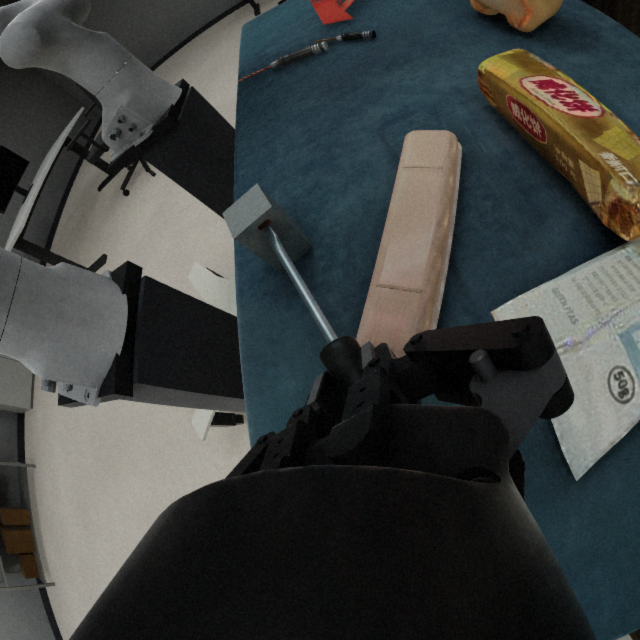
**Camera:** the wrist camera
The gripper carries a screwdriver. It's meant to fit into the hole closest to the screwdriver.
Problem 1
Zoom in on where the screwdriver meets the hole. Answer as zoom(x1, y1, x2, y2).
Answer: zoom(230, 200, 330, 300)
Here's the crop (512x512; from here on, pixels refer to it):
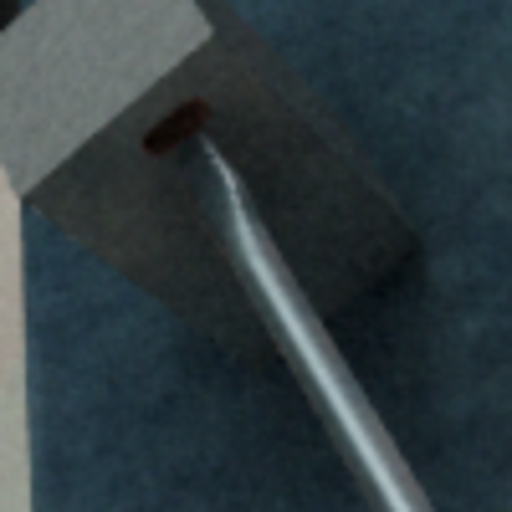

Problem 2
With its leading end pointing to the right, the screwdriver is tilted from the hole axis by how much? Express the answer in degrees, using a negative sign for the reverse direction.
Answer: -1

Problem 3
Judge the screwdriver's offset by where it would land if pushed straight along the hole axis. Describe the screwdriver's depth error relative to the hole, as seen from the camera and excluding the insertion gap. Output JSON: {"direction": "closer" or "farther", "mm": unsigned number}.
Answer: {"direction": "farther", "mm": 2.5}

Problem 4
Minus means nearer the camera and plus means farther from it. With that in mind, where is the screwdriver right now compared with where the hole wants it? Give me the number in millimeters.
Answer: +2.5 mm
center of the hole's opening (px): [176, 127]
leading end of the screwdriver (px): [190, 150]
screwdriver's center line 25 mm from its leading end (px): [258, 263]
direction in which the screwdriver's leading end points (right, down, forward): [-0.45, -0.76, 0.47]
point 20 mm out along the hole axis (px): [227, 217]
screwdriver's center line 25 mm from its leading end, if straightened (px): [256, 266]
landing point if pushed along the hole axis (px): [183, 137]
